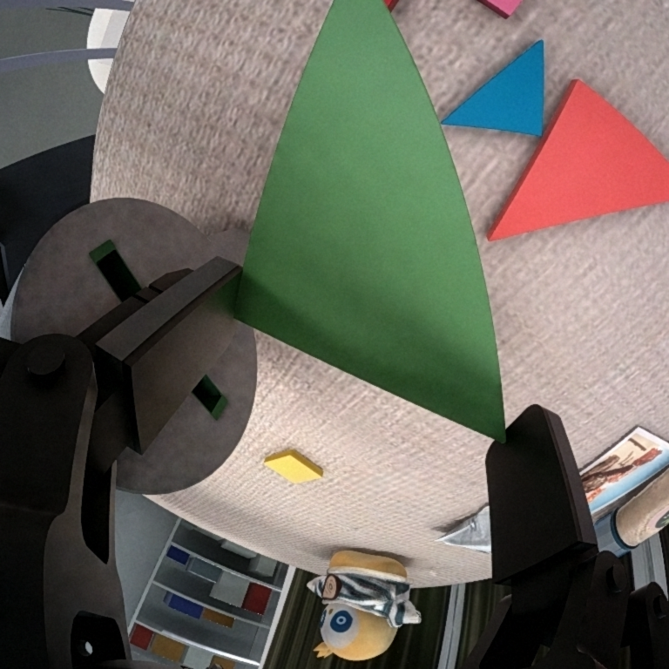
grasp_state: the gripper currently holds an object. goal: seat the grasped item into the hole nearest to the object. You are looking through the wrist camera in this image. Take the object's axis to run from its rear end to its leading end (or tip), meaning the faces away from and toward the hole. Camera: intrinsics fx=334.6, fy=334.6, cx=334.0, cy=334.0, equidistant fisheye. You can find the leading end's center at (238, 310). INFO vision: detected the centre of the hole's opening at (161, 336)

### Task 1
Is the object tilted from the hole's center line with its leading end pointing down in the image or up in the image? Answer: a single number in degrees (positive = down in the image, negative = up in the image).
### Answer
-1
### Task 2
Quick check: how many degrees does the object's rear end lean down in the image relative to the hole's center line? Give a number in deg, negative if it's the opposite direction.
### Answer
1
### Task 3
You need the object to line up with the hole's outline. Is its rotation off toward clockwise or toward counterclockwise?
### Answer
It's off toward clockwise.
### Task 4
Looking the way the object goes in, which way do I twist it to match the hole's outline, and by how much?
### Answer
Counterclockwise, 2°
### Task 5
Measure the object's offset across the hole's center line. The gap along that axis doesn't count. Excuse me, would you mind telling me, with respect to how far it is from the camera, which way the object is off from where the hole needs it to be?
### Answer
Too near the camera
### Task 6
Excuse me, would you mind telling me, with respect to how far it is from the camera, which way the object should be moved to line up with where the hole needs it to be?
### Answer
Farther from the camera
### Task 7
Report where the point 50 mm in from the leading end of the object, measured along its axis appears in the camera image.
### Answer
(469, 246)
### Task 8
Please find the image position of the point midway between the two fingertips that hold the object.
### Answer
(386, 369)
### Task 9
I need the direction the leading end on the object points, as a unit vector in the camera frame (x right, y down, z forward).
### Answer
[-0.89, 0.18, 0.42]
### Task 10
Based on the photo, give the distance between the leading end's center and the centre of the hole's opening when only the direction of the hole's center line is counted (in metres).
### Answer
0.034 m
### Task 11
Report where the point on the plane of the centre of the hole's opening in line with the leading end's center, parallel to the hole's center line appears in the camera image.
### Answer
(154, 340)
